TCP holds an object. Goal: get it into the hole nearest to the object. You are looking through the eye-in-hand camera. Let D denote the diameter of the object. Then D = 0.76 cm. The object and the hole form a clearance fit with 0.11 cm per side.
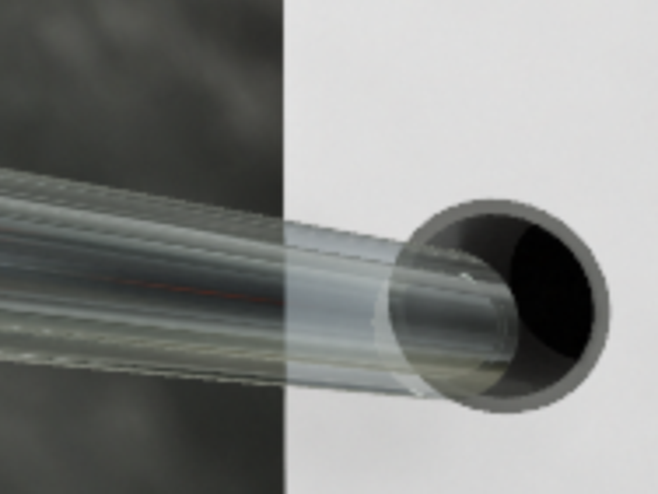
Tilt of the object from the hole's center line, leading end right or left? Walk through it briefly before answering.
Leading end at (446, 325)
30 mm back along its center line: (168, 287)
If it were straight, that would be at (287, 366)
The difference has a component of 122.0 px left
At about 23.3 px/mm, that's 122.0 / 23.3 = 5.2 mm
Its back end leans asin(5.2 / 30) = 10° that way, so its leading end points right
Answer: Right
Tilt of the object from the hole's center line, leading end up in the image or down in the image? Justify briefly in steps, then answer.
Leading end at (446, 325)
30 mm back along its center line: (168, 287)
If it were straight, that would be at (287, 366)
The difference has a component of 74.3 px up in the image
At about 23.59 px/mm, that's 74.3 / 23.59 = 3.1 mm
Its back end leans asin(3.1 / 30) = 6° that way, so its leading end points down in the image
Answer: Down
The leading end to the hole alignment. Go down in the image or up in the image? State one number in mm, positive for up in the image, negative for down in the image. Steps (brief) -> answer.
Leading end at (446, 325), hole at (497, 305)
Gap along the axis ≈ 12.3 mm
Pushed straight in, it lands at (497, 312)
Its miss has a component of 6.2 px down in the image
Scale that way ≈ 18.71 px/mm
Offset = 6.2 / 18.71 = 0.3 mm
Answer: +0.3
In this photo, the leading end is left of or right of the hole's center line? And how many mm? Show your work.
Leading end at (446, 325), hole at (497, 305)
Gap along the axis ≈ 12.3 mm
Pushed straight in, it lands at (497, 312)
Its miss has a component of 0.5 px left
Scale that way ≈ 19.33 px/mm
Offset = 0.5 / 19.33 = 0.0 mm
Answer: 0.0 mm
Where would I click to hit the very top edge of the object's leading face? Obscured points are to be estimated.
(447, 249)
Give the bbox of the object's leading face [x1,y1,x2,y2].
[374, 249, 520, 401]
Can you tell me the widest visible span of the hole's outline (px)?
194
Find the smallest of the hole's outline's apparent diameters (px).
180
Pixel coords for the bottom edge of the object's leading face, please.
(445, 401)
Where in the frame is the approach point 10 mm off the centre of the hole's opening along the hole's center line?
(456, 316)
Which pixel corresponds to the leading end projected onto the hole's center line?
(446, 318)
